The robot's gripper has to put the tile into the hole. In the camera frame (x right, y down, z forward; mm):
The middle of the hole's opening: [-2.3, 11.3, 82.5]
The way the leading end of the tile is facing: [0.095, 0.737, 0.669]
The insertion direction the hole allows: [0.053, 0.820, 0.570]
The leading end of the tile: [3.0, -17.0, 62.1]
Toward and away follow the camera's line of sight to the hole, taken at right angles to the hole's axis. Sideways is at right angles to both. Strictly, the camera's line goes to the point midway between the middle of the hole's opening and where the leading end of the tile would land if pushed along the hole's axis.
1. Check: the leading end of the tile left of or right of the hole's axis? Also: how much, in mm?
7.0 mm right
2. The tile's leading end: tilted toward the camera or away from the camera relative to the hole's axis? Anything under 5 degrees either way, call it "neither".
Away
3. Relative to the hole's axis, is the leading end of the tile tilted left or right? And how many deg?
3 degrees right
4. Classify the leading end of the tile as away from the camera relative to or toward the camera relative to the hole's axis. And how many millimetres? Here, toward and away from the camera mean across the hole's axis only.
0.8 mm toward
